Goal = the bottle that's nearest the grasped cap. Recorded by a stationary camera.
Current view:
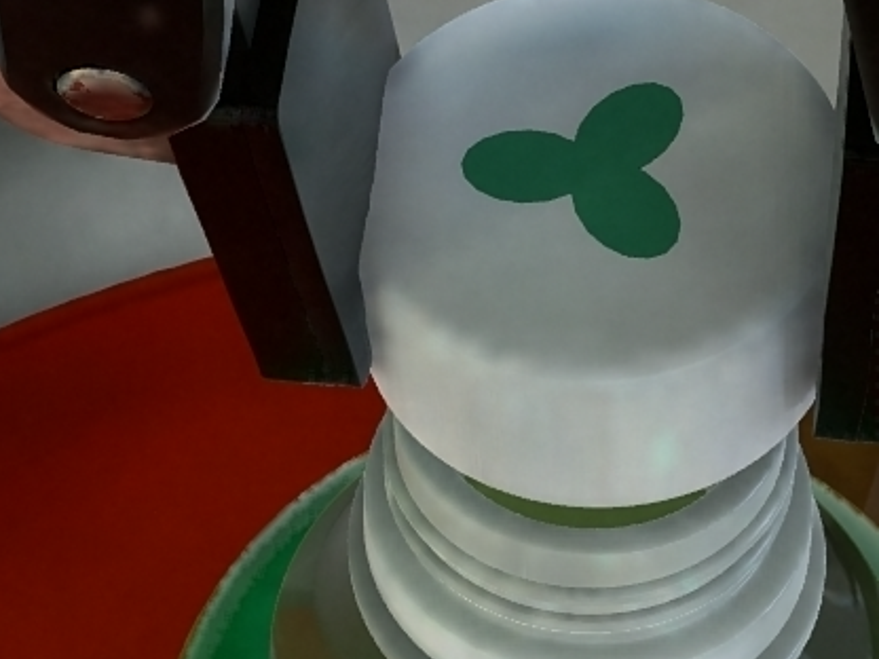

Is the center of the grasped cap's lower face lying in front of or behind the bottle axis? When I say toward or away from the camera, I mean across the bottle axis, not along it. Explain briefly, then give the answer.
Bottom at [594, 307], bottle at [587, 391]
Gap along the axis ≈ 4.4 mm
Pushed straight on, it lands at [593, 347]
Its miss has a component of 44.1 px away from the viewer
Scale that way ≈ 12.22 px/mm
Offset = 44.1 / 12.22 = 3.6 mm
Final answer: Behind

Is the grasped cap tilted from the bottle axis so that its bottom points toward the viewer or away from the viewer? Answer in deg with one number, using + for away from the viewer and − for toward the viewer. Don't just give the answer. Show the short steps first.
Bottom at [594, 307]
10 mm back along its center line: [591, 224]
If it were straight, that would be at [598, 212]
The difference has a component of 12.0 px toward the viewer
At about 12.43 px/mm, that's 12.0 / 12.43 = 1.0 mm
Its tail end leans asin(1.0 / 10) = 6° that way, so its bottom points away from the viewer
Final answer: 6

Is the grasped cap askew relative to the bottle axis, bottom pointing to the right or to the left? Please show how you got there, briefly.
Bottom at [594, 307]
10 mm back along its center line: [591, 224]
If it were straight, that would be at [598, 212]
The difference has a component of 7.1 px to the left
At about 16.58 px/mm, that's 7.1 / 16.58 = 0.4 mm
Its tail end leans asin(0.4 / 10) = 2° that way, so its bottom points to the right
Final answer: Right

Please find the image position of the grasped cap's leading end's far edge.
[601, 118]

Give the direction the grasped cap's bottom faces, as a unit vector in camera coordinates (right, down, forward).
[0.25, 0.54, 0.80]

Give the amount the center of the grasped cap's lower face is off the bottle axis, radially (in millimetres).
3.6
